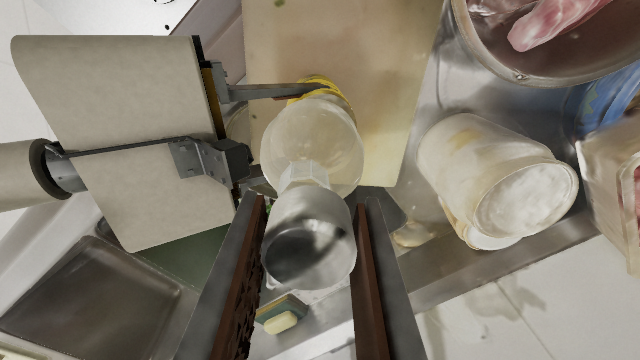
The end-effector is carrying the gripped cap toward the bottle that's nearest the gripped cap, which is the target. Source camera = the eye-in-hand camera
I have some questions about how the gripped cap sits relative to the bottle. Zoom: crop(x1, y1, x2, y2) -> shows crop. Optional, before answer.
crop(230, 120, 400, 290)
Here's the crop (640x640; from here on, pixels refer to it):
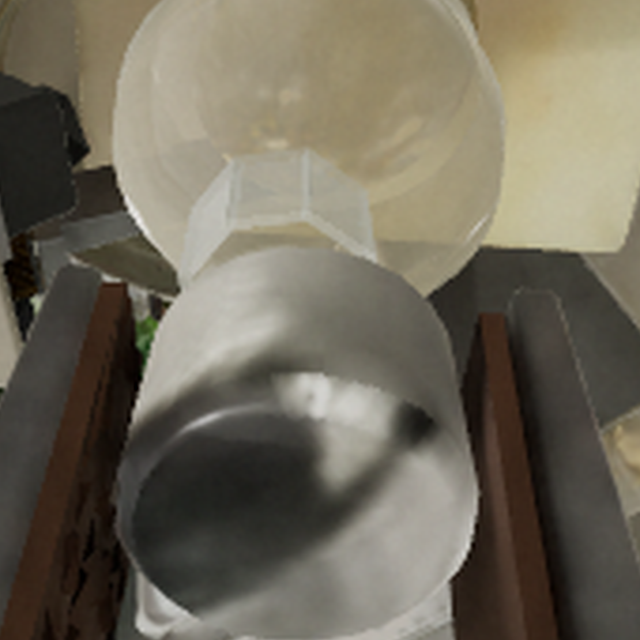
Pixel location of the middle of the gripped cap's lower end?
(302, 376)
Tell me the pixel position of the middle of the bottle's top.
(281, 299)
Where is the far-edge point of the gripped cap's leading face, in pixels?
(298, 487)
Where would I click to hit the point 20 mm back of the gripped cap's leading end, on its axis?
(296, 537)
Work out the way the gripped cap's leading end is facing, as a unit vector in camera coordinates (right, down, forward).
[-0.01, -0.50, 0.87]
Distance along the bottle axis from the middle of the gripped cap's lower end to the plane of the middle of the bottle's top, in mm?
18.0 mm
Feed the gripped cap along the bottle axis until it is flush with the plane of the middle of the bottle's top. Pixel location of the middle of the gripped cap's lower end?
(303, 275)
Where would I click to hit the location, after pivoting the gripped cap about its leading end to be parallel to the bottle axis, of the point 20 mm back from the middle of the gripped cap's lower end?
(301, 539)
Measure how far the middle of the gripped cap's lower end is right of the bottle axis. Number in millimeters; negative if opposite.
2.5
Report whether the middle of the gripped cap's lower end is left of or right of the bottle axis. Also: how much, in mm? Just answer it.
Right, 2.5 mm
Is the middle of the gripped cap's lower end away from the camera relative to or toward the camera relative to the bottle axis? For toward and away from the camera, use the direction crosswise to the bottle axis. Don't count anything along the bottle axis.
Toward
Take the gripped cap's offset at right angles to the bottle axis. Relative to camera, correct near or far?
Far
